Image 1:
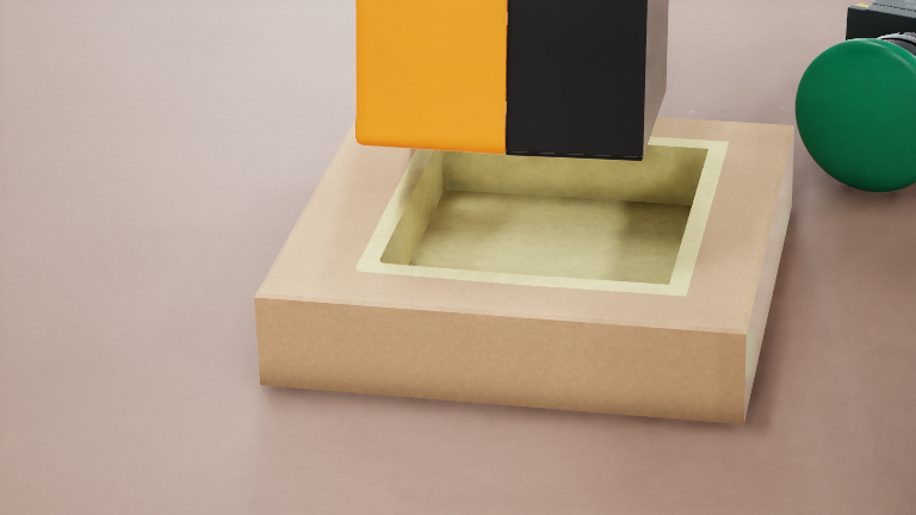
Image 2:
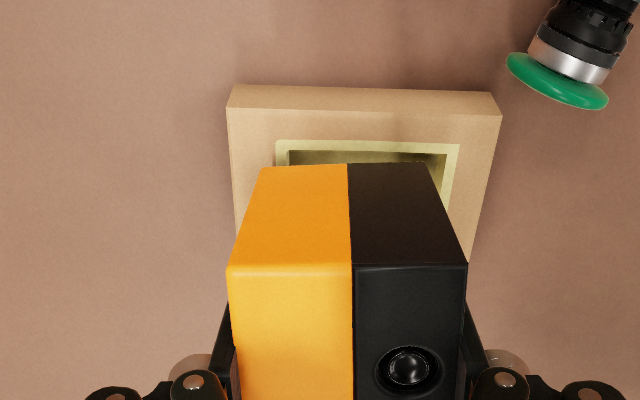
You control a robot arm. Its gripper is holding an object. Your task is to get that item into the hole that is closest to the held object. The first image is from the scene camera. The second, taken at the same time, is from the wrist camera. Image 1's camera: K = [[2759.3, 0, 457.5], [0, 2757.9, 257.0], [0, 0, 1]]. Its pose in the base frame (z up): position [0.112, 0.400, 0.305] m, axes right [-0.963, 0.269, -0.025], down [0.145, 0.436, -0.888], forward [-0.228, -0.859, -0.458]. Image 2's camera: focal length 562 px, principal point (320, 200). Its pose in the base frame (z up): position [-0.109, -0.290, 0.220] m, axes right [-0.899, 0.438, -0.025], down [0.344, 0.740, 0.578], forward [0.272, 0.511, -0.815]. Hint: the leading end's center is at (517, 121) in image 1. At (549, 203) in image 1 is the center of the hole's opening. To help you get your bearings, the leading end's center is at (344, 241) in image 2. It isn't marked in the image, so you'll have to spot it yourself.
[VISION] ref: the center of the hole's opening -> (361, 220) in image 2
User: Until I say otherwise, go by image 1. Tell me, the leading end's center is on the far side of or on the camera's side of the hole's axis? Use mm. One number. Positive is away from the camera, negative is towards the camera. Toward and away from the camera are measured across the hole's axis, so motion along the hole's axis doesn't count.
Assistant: 4.9
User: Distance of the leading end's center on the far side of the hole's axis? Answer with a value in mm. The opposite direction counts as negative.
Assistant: 4.9
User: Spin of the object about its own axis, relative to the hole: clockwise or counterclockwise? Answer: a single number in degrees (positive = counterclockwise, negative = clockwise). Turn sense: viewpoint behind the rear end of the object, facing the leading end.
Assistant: 3
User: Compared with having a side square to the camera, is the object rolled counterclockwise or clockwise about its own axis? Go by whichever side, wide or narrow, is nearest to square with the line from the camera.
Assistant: clockwise
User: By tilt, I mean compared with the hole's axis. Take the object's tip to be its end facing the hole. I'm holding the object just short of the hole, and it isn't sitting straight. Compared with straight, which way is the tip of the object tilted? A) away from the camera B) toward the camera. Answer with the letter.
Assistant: B
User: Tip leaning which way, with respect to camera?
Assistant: Toward the camera.
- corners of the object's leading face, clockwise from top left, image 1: (406, 84), (666, 94), (642, 163), (355, 150)
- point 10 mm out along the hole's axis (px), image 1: (549, 164)
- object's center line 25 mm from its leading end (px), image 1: (519, 14)
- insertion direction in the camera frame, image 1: [0.03, 0.89, 0.46]
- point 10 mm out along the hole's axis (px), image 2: (361, 234)
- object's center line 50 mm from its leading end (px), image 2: (345, 312)
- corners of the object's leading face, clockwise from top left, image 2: (261, 163), (425, 160), (418, 310), (272, 312)
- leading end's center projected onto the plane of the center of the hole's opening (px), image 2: (343, 213)
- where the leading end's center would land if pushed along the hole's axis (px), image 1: (518, 195)
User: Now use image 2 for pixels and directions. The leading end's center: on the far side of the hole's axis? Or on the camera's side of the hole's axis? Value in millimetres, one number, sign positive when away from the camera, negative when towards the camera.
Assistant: -4.1
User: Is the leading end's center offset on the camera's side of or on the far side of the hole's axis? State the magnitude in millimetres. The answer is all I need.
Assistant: camera's side, 4.1 mm
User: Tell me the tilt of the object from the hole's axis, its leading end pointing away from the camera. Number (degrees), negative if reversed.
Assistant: 11
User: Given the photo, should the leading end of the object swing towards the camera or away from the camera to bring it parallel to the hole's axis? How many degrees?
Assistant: towards, 11°
